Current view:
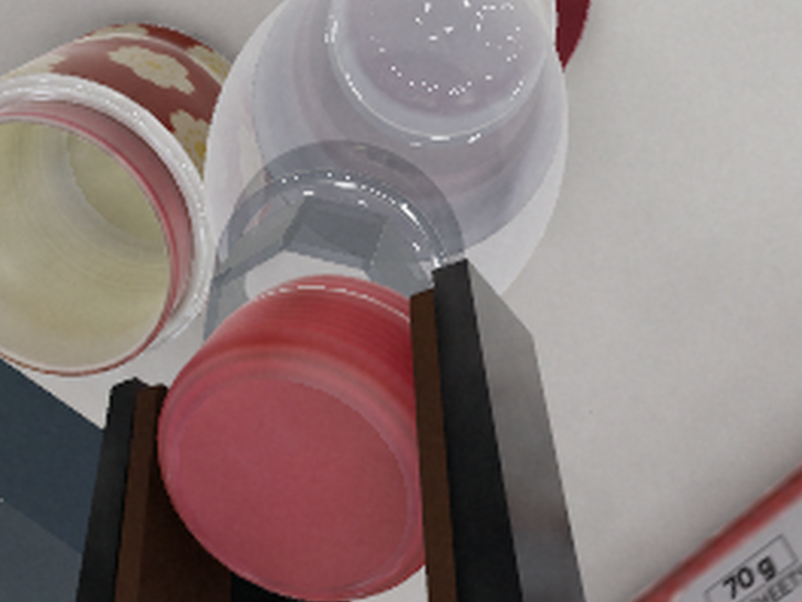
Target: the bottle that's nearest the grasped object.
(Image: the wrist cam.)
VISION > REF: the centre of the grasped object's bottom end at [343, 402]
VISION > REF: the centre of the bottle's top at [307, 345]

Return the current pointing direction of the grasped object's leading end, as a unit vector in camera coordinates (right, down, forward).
[0.31, -0.41, 0.85]

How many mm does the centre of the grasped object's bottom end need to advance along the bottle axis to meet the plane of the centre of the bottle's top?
5.6 mm

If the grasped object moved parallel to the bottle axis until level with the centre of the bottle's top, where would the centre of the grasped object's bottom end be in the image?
[351, 378]

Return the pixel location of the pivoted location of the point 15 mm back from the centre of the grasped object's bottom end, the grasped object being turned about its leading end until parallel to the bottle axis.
[318, 480]

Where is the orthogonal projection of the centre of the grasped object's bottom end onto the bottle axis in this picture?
[297, 368]

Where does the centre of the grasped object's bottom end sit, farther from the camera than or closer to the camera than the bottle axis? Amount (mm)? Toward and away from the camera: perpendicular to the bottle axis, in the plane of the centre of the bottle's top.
Farther, 2.1 mm

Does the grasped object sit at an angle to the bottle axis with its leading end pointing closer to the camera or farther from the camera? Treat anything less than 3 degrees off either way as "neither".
neither

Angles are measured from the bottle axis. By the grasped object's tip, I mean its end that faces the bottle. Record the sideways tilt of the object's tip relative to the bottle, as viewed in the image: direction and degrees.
Right, 8°

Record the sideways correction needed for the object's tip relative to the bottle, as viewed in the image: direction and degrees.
Left, 8°
